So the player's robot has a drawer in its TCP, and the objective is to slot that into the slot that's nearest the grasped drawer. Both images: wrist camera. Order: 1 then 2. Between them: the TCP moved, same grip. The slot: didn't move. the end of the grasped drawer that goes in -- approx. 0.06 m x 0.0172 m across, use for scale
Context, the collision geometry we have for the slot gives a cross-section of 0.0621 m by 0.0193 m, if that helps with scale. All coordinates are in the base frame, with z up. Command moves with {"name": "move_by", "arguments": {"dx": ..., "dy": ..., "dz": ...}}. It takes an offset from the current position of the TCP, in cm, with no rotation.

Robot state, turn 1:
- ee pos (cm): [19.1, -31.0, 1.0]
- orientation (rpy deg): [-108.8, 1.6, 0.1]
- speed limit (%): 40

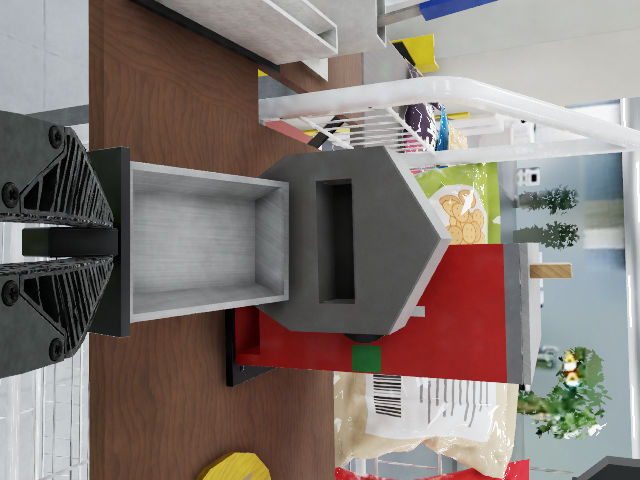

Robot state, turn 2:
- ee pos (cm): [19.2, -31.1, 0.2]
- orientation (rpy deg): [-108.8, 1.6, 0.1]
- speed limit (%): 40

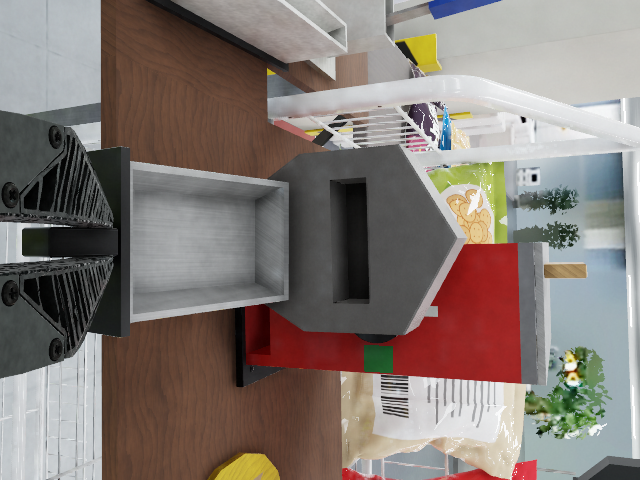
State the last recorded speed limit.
40%

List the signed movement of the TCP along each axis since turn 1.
[0.1, -0.1, -0.8]

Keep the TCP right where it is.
{"name": "move_by", "arguments": {"dx": 0.0, "dy": 0.0, "dz": 0.0}}
